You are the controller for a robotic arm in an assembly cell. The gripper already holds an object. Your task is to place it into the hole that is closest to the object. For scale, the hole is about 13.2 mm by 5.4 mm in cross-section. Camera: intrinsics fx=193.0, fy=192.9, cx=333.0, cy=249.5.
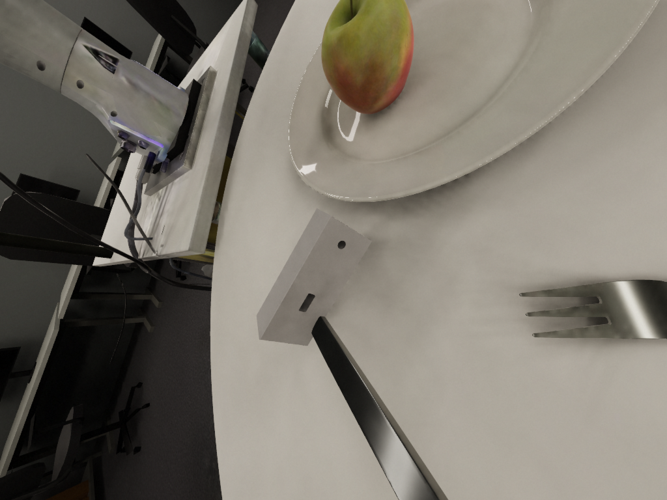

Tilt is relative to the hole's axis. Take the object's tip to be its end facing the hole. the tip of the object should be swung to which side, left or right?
right
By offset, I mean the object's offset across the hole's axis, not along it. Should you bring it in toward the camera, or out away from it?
Out away from it
